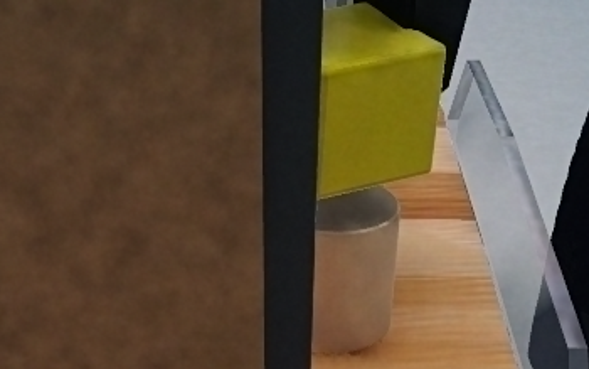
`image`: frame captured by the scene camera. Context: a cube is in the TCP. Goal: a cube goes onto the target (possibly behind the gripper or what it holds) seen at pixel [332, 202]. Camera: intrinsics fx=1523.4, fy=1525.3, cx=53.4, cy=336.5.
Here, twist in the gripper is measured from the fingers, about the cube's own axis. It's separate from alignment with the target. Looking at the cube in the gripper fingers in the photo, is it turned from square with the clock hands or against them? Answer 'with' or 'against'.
against
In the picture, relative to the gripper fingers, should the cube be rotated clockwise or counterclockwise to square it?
It should be rotated clockwise.
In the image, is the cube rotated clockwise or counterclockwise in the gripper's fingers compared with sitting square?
counterclockwise
